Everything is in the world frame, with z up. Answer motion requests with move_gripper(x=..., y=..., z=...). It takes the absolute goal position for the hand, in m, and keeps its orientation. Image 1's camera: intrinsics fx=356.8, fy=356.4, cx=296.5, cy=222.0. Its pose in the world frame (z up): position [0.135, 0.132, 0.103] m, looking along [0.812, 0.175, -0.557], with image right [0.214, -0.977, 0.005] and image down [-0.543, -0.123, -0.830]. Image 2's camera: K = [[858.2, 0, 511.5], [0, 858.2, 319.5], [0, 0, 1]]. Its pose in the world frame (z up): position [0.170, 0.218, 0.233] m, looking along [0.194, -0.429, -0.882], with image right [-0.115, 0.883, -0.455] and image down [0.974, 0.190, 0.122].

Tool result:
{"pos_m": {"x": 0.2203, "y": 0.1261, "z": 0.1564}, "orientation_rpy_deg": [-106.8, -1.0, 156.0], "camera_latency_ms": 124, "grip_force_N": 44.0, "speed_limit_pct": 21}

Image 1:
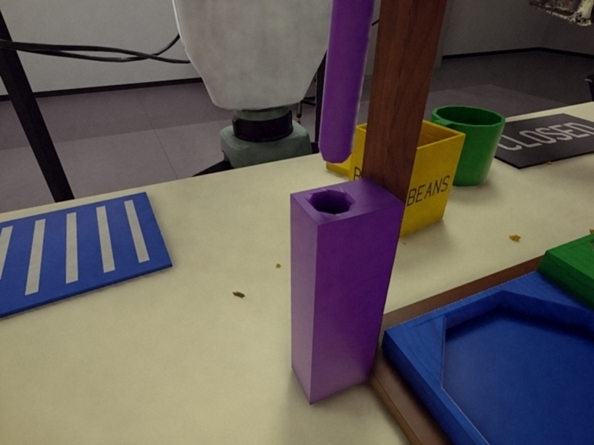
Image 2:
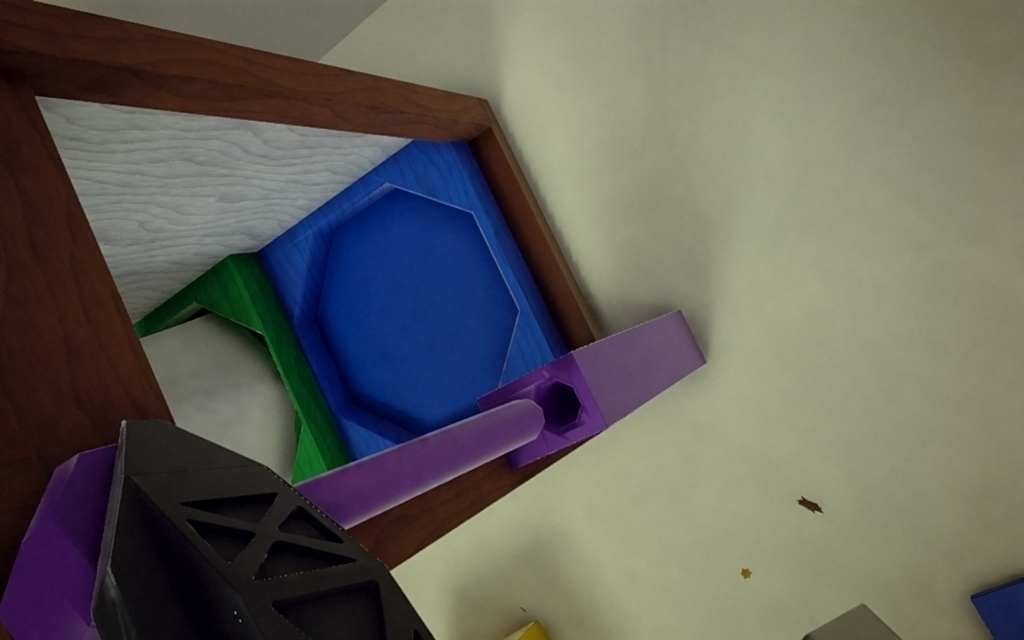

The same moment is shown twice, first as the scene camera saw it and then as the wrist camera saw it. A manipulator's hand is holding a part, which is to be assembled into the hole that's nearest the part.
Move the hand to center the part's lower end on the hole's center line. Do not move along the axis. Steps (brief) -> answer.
Now at {"x": 0.2203, "y": 0.1261, "z": 0.1564}
Move by {"x": 0.0005, "y": -0.0002, "z": 0.0000}
x: 0.2203 + 0.0005 = 0.2208
y: 0.1261 - 0.0002 = 0.1259
z: 0.1564 + 0.0000 = 0.1564
Answer: move_gripper(x=0.2208, y=0.1259, z=0.1564)
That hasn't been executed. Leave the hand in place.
move_gripper(x=0.2203, y=0.1261, z=0.1564)
